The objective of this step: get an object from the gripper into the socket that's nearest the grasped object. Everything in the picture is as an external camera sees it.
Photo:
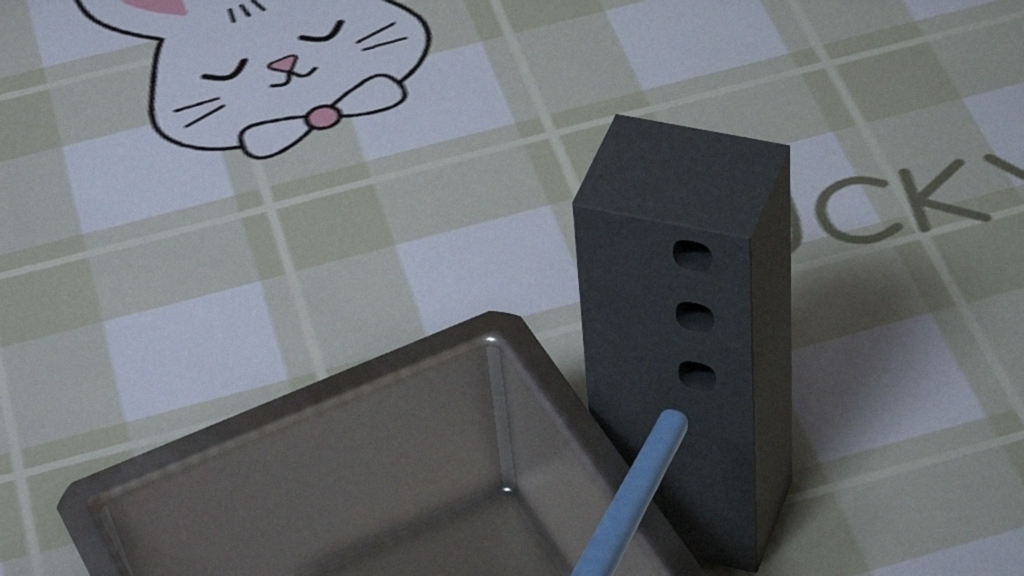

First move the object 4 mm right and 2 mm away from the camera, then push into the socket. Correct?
Not yet. That move goes the wrong way. Tilt the object's rear end 4° right and 3° away from the camera, pivoting on its leading end. Move the object 4 mm left and 2 mm away from the camera. Then push it straight in.
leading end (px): (676, 417)
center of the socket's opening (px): (695, 317)
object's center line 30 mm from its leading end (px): (613, 535)
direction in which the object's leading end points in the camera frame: [0.38, -0.61, 0.69]
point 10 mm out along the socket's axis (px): (678, 356)
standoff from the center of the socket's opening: 24 mm
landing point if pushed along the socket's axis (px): (717, 320)
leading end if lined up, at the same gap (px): (653, 413)
